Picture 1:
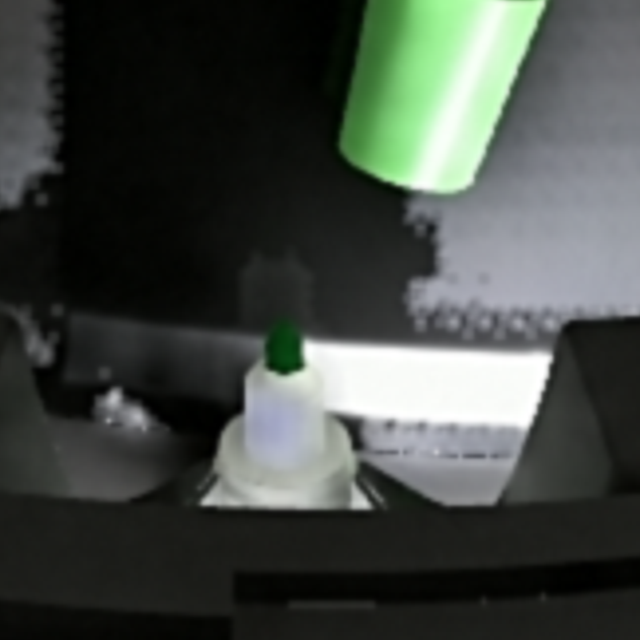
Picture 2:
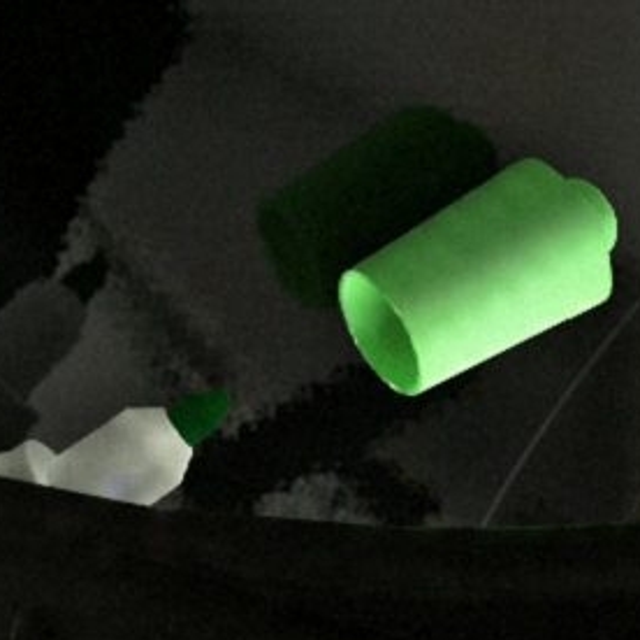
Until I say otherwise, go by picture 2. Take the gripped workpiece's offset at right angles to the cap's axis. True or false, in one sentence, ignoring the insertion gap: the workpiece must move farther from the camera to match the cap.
True, it must move farther from the camera.
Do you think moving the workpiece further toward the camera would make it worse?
Yes
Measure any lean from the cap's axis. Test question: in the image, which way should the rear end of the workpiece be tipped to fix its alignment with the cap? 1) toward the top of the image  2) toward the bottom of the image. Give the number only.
1
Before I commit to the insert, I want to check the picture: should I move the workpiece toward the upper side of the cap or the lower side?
Move it toward the lower side in the picture.
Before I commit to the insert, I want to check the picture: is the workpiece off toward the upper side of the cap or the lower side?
It's off toward the upper side in the picture.
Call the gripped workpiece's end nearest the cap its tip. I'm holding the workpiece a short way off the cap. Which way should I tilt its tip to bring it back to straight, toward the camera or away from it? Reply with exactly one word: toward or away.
away
